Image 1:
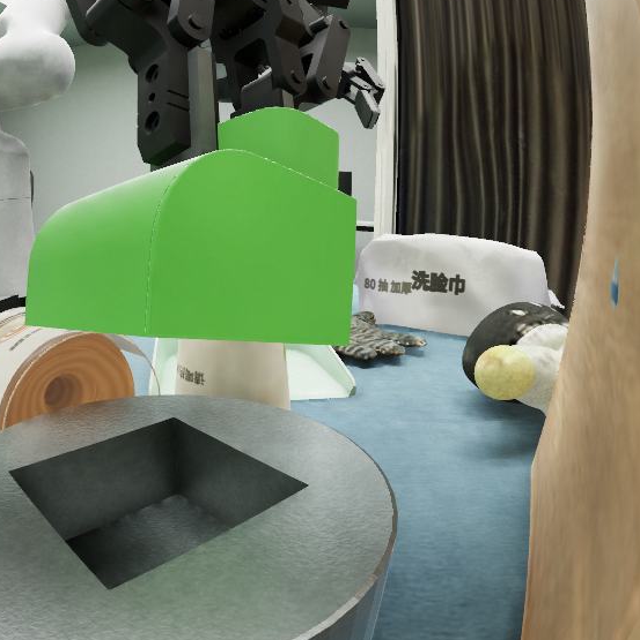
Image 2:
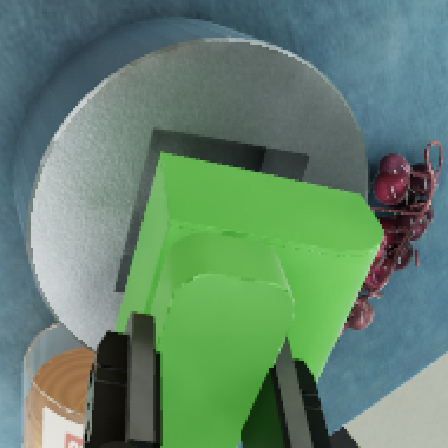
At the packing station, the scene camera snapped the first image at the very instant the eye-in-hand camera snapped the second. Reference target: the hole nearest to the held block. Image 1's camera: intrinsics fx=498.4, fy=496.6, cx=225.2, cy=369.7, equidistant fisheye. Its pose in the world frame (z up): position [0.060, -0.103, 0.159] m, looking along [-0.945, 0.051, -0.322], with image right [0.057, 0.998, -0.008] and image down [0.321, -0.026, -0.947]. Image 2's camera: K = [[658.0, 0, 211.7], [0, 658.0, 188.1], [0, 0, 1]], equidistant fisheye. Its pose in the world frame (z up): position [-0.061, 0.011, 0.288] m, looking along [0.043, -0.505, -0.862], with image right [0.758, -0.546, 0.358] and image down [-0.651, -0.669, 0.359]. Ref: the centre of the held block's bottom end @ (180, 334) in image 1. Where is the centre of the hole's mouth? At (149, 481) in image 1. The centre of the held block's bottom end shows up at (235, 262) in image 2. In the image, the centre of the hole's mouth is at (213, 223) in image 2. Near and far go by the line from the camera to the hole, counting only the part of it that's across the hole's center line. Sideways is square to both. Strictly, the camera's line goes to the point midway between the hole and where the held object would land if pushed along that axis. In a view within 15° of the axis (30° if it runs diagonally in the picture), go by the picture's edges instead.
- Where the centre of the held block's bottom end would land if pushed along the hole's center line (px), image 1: (186, 474)
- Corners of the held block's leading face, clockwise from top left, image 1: (24, 325), (196, 332), (349, 346), (148, 337)
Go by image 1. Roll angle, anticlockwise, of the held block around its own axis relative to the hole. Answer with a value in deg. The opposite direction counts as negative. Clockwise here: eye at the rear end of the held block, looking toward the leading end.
1
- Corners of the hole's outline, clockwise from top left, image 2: (153, 127), (310, 155), (263, 301), (113, 292)
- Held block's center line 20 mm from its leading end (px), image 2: (245, 301)
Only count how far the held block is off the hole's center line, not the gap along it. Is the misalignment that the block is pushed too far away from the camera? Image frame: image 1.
Yes
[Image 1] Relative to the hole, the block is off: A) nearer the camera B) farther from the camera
B
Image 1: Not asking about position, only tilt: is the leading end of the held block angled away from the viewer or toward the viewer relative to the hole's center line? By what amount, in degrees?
13° toward
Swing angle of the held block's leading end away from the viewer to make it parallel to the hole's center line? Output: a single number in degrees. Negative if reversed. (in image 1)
13
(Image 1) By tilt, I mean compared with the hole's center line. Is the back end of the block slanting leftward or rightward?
It slants rightward.
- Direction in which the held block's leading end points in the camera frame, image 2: [-0.12, -0.44, 0.89]
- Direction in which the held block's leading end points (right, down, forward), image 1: [-0.07, 0.99, 0.09]
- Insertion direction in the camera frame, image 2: [-0.36, -0.36, 0.86]
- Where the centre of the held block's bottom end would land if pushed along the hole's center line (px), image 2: (190, 210)
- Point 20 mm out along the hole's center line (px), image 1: (143, 416)
